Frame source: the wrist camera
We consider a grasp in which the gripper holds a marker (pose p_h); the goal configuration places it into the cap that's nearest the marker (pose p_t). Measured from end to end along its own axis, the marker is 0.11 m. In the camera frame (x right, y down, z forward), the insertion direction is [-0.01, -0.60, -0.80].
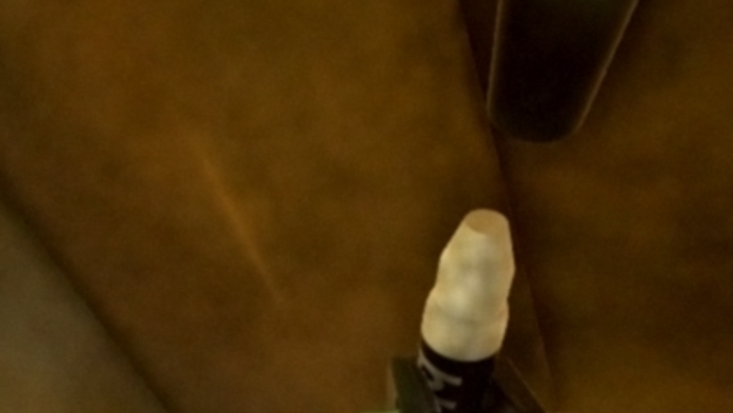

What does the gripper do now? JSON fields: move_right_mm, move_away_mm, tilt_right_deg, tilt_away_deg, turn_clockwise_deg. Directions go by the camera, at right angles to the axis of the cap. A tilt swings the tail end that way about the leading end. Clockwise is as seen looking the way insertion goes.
{"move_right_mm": 3.1, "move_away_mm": 3.1, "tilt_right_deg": -1, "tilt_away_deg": 6, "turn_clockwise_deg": 0}

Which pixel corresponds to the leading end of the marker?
(486,221)

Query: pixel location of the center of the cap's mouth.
(533,113)

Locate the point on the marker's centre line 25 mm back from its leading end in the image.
(464,319)

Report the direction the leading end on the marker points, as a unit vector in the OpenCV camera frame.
[0.01, -0.69, -0.72]

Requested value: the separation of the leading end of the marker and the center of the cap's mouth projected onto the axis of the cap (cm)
2.14

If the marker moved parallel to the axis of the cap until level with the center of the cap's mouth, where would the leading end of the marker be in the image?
(511,121)

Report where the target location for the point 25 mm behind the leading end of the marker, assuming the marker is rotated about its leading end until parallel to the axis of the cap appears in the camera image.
(464,310)
